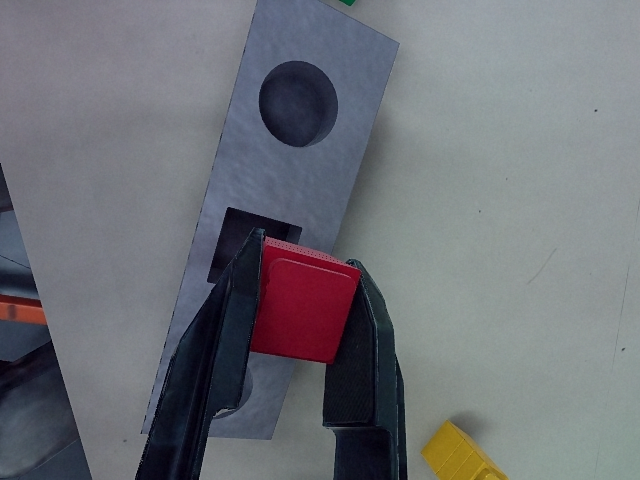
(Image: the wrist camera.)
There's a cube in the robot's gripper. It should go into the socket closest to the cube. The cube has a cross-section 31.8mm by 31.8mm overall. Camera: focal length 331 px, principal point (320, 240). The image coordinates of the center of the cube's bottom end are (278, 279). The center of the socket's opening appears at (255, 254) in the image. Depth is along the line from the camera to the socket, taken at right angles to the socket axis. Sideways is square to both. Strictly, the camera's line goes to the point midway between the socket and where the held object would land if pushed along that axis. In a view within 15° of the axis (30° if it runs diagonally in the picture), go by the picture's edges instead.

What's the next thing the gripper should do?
Tilt the cube's tail end 3.1 deg to the left and 4.6 deg away from the viewer, pivoting on its leading end. Shift the cube 4 mm to the left and 11 mm toward the viewer. Then push it straight in.
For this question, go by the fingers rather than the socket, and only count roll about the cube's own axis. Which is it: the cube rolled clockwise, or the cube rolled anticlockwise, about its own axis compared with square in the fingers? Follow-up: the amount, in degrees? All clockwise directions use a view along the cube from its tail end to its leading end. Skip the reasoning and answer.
anticlockwise, 2.3 deg
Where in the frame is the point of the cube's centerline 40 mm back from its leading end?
(303, 310)
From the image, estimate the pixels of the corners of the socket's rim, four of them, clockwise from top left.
(227, 206), (302, 227), (281, 297), (206, 282)
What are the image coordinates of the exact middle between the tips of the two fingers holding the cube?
(308, 246)
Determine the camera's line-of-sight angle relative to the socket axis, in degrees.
15.7 deg
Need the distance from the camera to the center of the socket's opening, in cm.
14.7 cm
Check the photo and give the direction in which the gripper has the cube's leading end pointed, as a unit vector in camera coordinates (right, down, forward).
[-0.30, -0.12, 0.95]
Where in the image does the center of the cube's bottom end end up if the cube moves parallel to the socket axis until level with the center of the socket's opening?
(274, 271)
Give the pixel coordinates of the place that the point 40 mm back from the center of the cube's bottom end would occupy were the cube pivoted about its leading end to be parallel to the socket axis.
(301, 322)
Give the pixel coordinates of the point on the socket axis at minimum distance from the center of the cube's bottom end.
(258, 261)
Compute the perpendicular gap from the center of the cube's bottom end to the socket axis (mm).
11 mm
